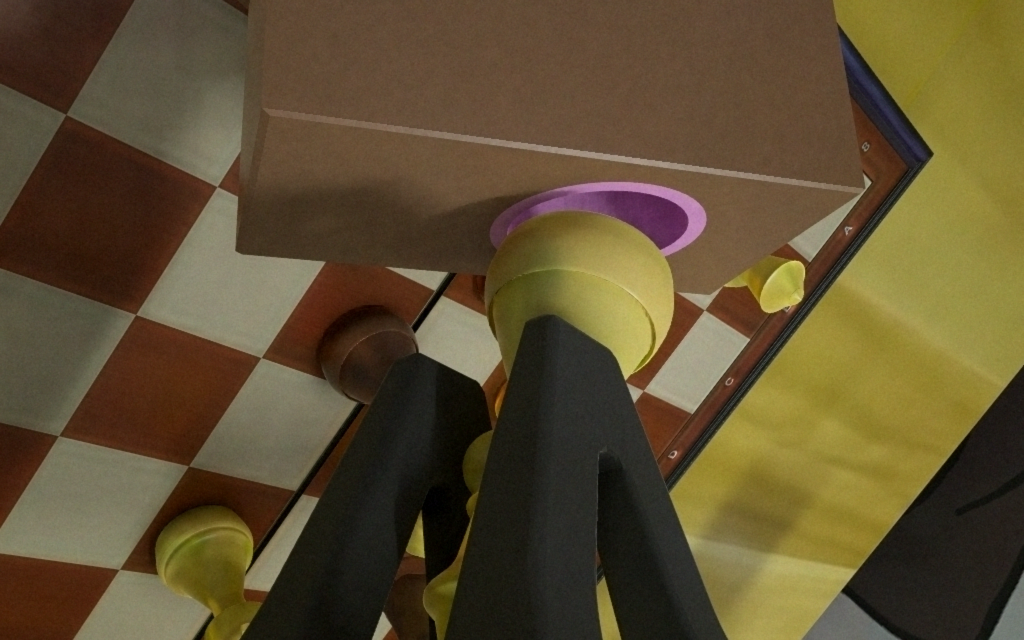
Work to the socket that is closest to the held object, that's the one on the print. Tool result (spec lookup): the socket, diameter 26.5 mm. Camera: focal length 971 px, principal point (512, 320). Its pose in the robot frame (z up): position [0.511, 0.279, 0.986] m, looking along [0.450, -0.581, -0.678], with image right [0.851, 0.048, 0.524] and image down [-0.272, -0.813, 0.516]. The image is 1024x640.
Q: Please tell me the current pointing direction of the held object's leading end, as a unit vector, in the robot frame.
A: [0.67, 0.24, -0.70]
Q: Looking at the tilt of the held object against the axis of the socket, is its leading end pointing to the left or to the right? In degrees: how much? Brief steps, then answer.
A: Leading end at (584, 273)
10 mm back along its center line: (571, 326)
If it were straight, that would be at (589, 341)
The difference has a component of 15.9 px to the left
At about 7.43 px/mm, that's 15.9 / 7.43 = 2.1 mm
Its back end leans asin(2.1 / 10) = 12° that way, so its leading end points to the right
Final answer: 12° right
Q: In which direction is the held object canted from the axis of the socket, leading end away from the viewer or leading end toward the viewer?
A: Away
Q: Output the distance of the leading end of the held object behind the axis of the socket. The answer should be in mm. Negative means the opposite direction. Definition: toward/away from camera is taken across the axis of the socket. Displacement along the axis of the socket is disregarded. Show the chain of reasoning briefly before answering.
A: Leading end at (584, 273), socket at (597, 231)
Gap along the axis ≈ 8.3 mm
Pushed straight in, it lands at (580, 219)
Its miss has a component of 13.0 px toward the viewer
Scale that way ≈ 2.82 px/mm
Offset = 13.0 / 2.82 = 4.6 mm
Final answer: -4.6
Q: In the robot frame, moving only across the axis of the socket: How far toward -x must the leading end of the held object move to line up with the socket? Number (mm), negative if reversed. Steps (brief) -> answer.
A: Move to the right ≈ 2.3 mm, along [0.83, 0.16, 0.54]
Move away from the viewer ≈ 4.6 mm, along [0.43, -0.80, -0.42]
x: 2.3 × 0.83 + 4.6 × 0.43 = 3.9 mm
Final answer: -3.9
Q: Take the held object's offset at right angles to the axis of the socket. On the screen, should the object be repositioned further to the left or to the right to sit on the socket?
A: It should be repositioned further to the right.
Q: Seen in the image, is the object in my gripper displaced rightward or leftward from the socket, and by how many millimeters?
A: Leftward, 2.3 mm
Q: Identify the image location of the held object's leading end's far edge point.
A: (581, 331)
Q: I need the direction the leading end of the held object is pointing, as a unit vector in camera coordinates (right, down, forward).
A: [0.22, -0.74, 0.64]
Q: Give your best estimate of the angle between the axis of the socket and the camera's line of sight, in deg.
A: 66
